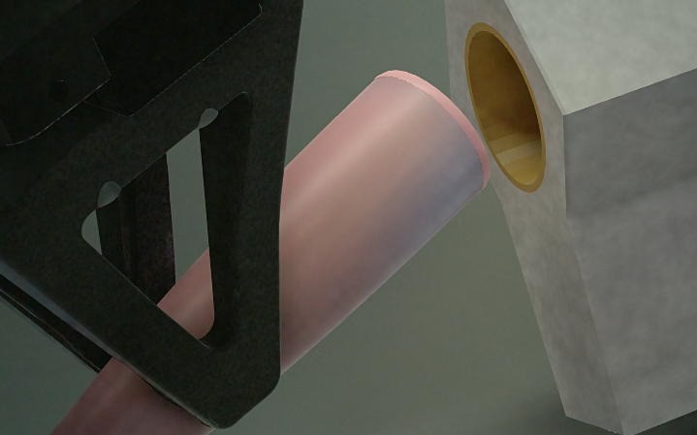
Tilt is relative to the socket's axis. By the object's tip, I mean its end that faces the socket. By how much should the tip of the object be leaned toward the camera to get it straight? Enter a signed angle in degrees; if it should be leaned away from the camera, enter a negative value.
10°
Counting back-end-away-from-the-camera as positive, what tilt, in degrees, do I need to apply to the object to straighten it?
10 degrees
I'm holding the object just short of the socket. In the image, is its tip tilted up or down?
Up
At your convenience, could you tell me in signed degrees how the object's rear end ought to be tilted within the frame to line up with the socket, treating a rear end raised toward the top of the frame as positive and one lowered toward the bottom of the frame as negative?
+19°
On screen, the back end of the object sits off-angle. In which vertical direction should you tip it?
Up
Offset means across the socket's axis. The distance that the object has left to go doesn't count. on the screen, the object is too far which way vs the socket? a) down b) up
b
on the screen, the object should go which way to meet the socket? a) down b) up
a
